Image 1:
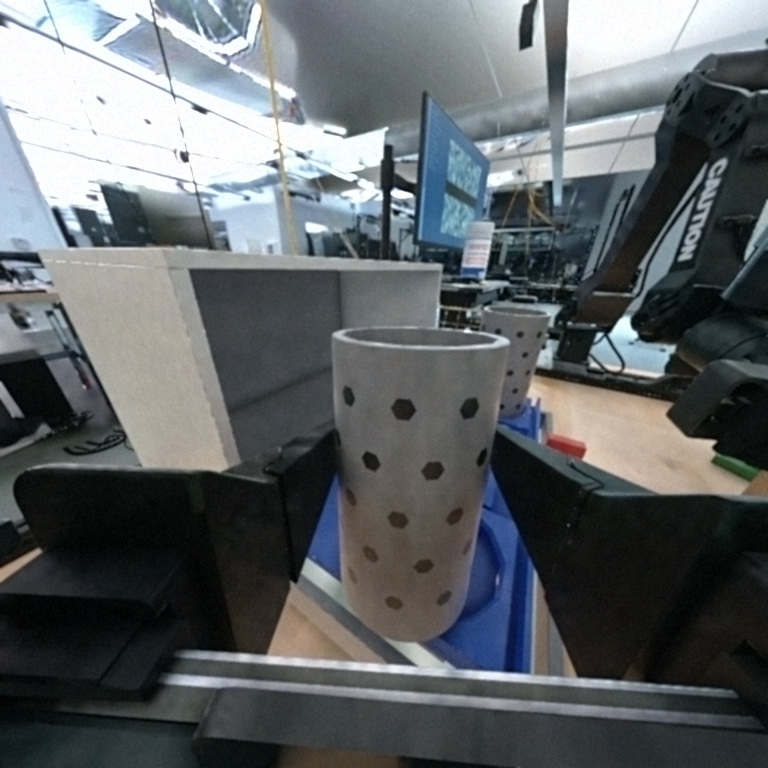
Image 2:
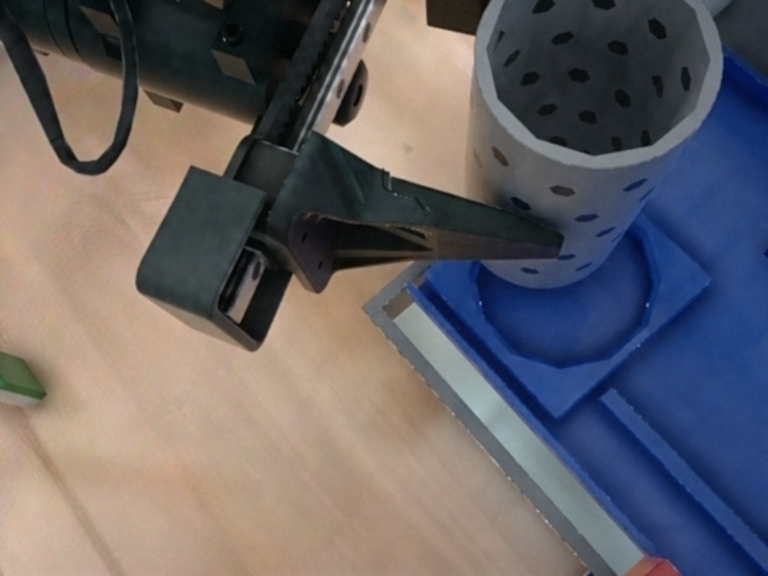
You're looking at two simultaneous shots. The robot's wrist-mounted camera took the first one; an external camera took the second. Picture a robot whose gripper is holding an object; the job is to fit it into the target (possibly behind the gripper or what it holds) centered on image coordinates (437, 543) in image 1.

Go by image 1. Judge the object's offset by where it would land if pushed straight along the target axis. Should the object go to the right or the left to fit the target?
It should go to the right.

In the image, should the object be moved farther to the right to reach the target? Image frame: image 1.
Yes

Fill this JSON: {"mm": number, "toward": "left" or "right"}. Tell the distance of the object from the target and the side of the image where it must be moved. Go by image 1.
{"mm": 15.0, "toward": "right"}

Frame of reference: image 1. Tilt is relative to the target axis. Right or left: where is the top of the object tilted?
left

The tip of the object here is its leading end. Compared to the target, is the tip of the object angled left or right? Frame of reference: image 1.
Right.

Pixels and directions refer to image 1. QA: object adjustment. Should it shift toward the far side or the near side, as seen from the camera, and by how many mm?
Far side, 19.1 mm

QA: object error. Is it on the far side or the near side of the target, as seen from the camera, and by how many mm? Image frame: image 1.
Near side, 19.1 mm

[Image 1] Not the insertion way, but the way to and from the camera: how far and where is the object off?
19.1 mm too close to the camera

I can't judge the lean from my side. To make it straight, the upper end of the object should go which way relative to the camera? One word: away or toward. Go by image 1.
toward

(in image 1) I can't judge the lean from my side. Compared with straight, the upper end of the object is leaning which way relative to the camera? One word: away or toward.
away
